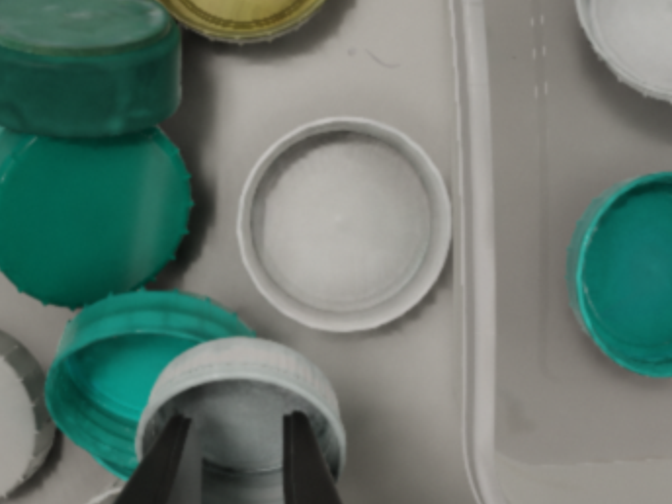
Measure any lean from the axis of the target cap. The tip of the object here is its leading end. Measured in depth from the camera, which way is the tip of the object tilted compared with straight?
Away from the camera

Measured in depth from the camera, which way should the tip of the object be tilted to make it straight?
Toward the camera

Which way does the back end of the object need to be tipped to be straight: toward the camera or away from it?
The back end needs to be tipped away from the camera.

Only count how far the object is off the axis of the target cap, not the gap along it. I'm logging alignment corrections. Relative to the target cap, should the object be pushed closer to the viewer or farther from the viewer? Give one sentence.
It should be pushed farther from the viewer.

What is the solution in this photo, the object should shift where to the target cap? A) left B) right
A

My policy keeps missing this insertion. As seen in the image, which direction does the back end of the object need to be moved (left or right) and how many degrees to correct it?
Right, 2 degrees
